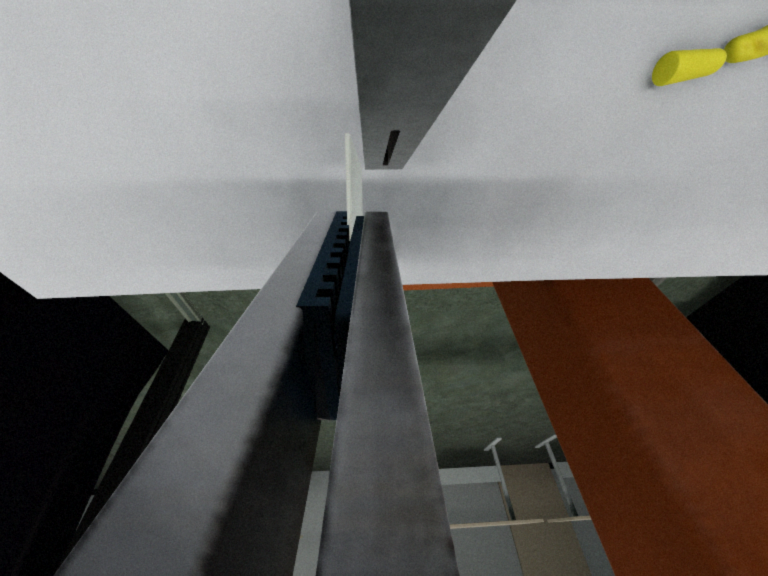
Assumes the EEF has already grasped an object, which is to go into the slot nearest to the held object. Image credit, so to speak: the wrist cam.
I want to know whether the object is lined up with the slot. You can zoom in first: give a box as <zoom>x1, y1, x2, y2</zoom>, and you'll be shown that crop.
<zoom>270, 60, 440, 230</zoom>
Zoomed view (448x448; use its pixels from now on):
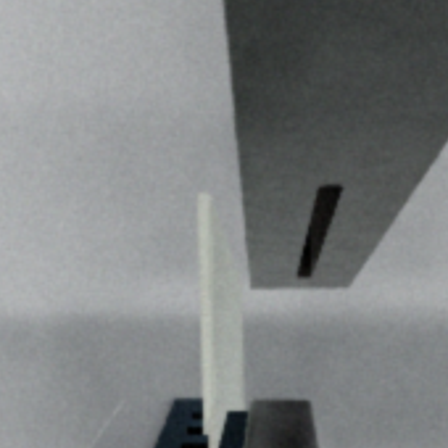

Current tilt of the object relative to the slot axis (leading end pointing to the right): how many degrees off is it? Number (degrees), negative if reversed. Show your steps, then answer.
Leading end at [225, 245]
10 mm back along its center line: [227, 348]
If it were straight, that would be at [228, 348]
The difference has a component of 1.8 px to the left
At about 9.48 px/mm, that's 1.8 / 9.48 = 0.2 mm
Its rear end leans asin(0.2 / 10) = 1° that way, so its leading end points to the right
Final answer: 1

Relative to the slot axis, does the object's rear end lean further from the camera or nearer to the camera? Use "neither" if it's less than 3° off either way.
neither

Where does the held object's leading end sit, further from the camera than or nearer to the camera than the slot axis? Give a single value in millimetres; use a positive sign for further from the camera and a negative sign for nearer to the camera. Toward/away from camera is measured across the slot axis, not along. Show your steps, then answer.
Leading end at [225, 245], slot at [314, 243]
Gap along the axis ≈ 0.9 mm
Pushed straight in, it lands at [225, 236]
Its miss has a component of 7.5 px nearer to the camera
Scale that way ≈ 2.21 px/mm
Offset = 7.5 / 2.21 = 3.4 mm
Final answer: -3.4

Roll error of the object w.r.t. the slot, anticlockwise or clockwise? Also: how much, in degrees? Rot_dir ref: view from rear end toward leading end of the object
2° anticlockwise

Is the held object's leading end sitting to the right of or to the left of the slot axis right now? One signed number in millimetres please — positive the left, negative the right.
9.3

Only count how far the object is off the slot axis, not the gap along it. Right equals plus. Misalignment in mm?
-9.3 mm

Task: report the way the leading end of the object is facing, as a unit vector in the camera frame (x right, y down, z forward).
[0.01, -0.96, -0.26]

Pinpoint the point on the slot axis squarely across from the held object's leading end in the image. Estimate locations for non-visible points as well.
[314, 252]
